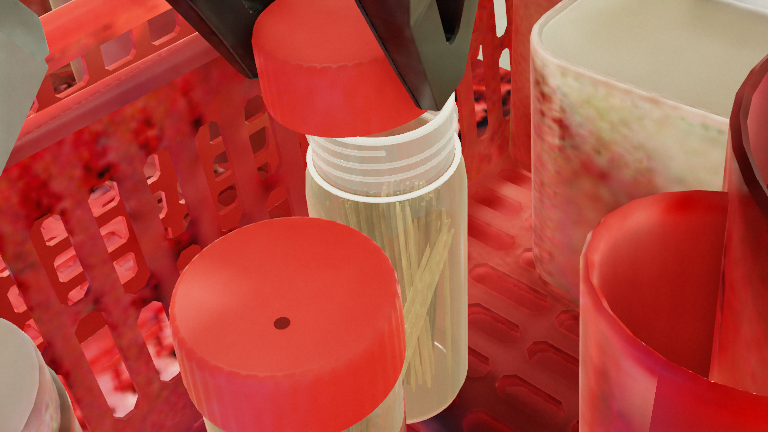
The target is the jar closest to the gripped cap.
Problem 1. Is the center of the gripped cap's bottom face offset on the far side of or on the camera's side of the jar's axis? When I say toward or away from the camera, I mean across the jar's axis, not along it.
Far side

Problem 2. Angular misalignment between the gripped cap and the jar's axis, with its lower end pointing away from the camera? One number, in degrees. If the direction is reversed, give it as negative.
-1

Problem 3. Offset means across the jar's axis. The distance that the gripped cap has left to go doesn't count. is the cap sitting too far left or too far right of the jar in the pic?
too far left

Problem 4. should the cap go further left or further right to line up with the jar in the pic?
further right

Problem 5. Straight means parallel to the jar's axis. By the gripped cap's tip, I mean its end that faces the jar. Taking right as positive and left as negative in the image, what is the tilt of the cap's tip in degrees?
4°

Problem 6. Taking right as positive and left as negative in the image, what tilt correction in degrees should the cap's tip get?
-4°
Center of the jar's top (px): (379, 96)
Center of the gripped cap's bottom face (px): (356, 81)
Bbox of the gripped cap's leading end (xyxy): [263, 33, 451, 138]
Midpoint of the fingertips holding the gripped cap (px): (348, 78)
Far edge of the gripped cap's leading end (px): (353, 34)
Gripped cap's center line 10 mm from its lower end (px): (350, 43)
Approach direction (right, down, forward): [0.06, 0.75, 0.66]
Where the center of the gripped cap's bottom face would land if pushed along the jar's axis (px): (358, 96)
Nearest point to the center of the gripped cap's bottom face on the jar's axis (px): (378, 81)
